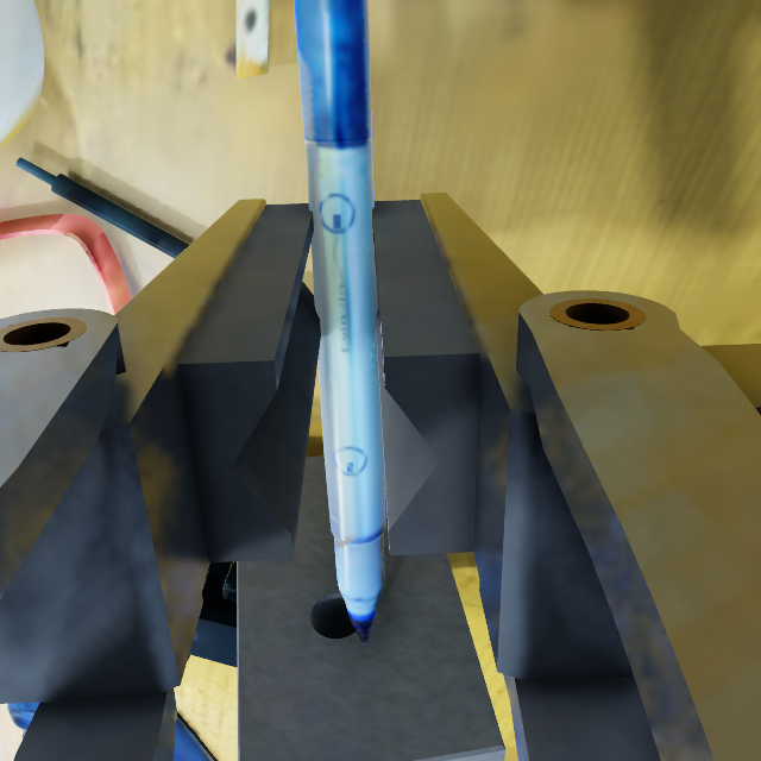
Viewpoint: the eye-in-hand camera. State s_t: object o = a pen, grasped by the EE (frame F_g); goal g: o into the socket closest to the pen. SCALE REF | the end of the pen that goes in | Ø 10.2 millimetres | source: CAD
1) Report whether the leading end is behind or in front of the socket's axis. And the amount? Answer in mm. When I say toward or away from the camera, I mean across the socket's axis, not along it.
8 mm in front

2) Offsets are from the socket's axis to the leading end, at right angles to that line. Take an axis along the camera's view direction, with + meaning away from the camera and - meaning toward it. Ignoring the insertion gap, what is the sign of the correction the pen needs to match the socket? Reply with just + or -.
+

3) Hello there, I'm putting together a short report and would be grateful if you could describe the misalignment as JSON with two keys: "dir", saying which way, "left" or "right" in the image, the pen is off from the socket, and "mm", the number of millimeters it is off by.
{"dir": "right", "mm": 5}

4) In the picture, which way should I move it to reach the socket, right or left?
left

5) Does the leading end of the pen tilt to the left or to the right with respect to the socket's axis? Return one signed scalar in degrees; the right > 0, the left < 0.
-1

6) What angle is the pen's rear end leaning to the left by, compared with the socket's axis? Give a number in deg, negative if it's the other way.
-1

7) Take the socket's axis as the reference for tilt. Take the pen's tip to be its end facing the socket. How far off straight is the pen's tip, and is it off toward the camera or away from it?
11°, toward the camera

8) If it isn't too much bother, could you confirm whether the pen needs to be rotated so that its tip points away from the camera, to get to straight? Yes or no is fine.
Yes

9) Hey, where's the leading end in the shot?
(364, 643)

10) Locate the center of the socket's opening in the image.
(337, 615)

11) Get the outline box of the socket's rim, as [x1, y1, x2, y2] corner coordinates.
[310, 593, 364, 638]

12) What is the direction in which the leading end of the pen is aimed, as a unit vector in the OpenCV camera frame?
[0.03, 0.90, 0.43]

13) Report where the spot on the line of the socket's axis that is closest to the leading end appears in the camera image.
(336, 610)

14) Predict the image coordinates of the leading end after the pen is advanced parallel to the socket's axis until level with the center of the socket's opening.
(364, 648)

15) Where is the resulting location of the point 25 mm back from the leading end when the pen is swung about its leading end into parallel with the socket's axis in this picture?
(359, 560)
